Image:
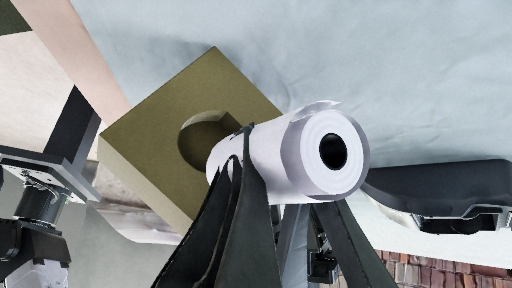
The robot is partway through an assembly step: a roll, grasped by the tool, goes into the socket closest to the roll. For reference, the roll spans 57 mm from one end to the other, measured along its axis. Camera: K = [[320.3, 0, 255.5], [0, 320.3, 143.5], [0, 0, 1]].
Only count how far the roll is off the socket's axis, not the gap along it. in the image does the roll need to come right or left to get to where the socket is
left
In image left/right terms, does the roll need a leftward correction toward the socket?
Yes
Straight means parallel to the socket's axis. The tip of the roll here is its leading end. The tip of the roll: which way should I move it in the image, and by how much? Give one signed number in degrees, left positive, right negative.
-4°
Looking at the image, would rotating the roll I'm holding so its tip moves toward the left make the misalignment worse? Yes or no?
Yes
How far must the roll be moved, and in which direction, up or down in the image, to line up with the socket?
18.8 mm up
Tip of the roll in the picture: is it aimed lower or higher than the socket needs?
higher
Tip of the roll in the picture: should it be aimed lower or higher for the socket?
lower
